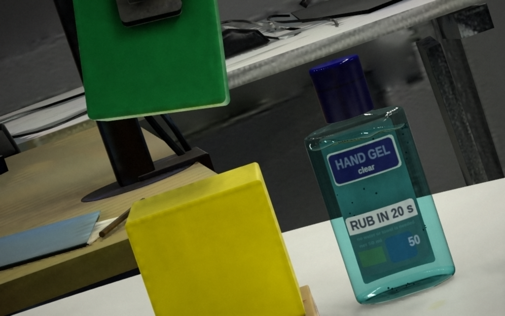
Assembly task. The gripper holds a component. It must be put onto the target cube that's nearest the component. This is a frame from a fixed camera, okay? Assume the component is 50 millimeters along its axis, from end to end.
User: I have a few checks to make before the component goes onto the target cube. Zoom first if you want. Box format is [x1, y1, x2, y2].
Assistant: [30, 0, 330, 300]
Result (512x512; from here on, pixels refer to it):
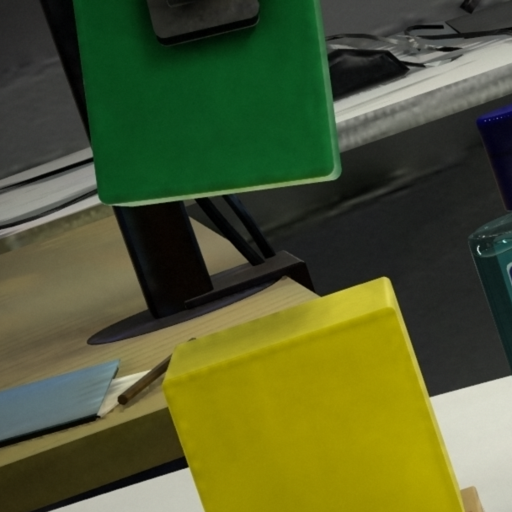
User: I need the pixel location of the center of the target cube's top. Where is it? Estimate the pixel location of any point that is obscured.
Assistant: (278, 326)
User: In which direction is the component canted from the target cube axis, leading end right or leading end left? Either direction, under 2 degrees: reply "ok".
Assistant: left
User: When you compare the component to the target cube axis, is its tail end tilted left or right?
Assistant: right
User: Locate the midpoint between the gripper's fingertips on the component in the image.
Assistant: (225, 59)
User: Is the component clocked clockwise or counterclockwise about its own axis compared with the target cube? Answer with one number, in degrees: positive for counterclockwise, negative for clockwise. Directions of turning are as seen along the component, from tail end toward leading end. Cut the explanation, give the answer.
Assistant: -1
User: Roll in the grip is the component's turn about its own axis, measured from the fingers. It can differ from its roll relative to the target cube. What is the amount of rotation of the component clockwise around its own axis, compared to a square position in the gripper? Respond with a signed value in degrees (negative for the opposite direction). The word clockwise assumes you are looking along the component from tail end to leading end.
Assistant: -1
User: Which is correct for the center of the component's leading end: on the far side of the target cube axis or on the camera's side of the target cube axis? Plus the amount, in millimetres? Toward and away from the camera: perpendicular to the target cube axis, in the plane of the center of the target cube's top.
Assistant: 17 mm to the far side
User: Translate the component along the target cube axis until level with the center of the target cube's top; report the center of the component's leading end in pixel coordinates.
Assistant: (268, 318)
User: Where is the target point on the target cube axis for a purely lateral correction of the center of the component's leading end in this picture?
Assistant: (234, 197)
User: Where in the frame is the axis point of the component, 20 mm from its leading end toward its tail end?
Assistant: (213, 99)
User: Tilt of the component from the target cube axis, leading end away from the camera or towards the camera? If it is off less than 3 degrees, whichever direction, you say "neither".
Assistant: towards
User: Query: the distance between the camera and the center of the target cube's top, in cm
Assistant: 61.0 cm
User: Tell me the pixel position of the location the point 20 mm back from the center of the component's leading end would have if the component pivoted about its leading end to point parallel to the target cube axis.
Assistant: (195, 103)
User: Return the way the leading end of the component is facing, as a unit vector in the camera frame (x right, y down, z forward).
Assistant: [0.13, 0.99, 0.01]
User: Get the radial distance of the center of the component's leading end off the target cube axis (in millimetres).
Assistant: 17
